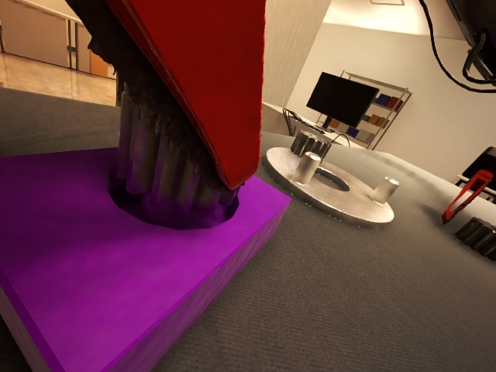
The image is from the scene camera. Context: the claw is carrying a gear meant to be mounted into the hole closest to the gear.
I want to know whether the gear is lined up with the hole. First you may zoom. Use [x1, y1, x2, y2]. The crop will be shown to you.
[80, 100, 300, 320]
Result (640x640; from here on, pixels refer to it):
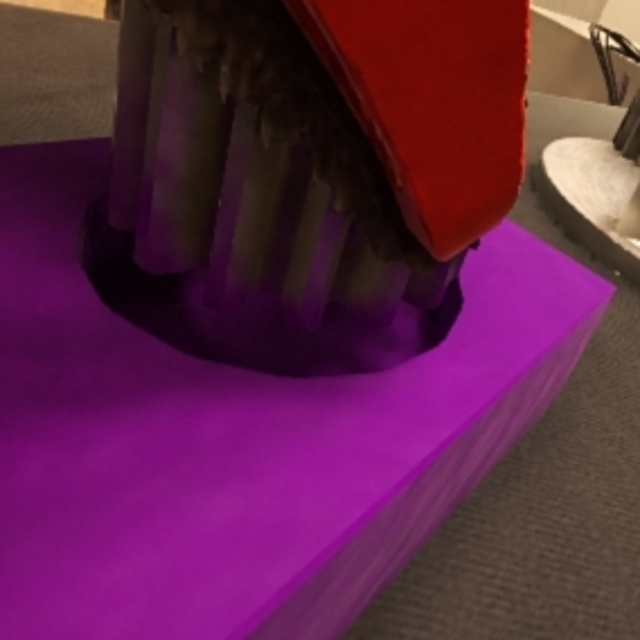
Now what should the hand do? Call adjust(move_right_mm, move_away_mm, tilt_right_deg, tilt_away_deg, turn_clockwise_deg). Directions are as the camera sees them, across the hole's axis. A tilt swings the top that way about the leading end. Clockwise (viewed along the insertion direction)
adjust(-0.2, -2.2, 0, 0, 0)
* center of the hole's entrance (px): (293, 248)
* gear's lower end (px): (301, 224)
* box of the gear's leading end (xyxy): [109, 147, 454, 333]
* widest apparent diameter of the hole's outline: 392 px
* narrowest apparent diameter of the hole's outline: 203 px
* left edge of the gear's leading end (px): (117, 181)
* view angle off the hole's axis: 58°
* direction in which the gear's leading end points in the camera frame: [-0.35, 0.82, 0.45]
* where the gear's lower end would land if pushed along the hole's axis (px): (297, 240)
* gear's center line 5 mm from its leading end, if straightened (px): (309, 191)
